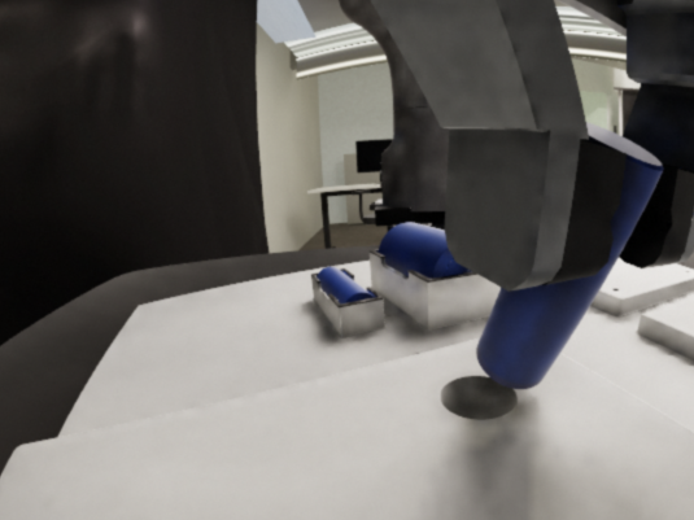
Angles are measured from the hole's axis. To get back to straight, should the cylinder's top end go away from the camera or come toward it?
Away
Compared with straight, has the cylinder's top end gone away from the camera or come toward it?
Toward
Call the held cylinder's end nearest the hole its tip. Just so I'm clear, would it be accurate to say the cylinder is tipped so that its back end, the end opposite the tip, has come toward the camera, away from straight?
Yes
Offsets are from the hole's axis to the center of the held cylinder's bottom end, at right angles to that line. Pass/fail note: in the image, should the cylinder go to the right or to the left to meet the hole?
To the left
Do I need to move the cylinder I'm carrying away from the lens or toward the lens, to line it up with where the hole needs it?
I need to move it toward the lens.
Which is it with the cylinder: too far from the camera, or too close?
Too far from the camera, 4 mm.
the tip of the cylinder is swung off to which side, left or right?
left
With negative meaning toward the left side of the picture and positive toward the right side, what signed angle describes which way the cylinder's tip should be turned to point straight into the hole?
+15°
